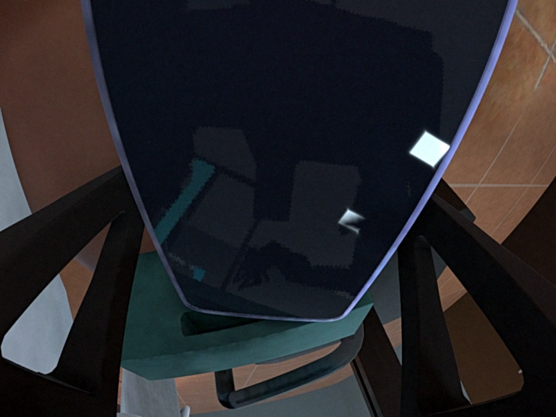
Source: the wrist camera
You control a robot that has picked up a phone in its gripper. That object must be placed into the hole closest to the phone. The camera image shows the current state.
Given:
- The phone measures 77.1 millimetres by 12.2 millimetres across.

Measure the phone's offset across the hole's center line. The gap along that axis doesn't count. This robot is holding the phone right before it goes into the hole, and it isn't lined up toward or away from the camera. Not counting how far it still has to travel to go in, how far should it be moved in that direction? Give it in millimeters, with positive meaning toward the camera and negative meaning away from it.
-1.7 mm
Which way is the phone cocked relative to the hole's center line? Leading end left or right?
left
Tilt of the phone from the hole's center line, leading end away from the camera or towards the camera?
away
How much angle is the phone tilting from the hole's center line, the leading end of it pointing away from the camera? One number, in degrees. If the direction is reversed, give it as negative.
3
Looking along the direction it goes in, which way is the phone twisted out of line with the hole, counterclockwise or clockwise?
It's twisted 18° clockwise out of line.
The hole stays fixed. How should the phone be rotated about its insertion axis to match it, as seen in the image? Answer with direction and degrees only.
counterclockwise 18 degrees
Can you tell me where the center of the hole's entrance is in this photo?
(256, 309)
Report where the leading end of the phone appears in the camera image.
(265, 308)
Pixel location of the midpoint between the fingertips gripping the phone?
(276, 186)
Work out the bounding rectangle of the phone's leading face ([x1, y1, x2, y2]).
[195, 291, 332, 322]
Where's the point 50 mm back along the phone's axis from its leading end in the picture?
(270, 254)
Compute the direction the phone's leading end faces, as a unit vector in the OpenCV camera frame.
[-0.08, 0.66, 0.74]
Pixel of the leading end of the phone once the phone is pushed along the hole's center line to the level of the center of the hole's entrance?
(265, 311)
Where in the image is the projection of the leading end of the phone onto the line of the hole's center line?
(255, 307)
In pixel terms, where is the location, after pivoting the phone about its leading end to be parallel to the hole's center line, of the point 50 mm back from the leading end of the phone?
(256, 250)
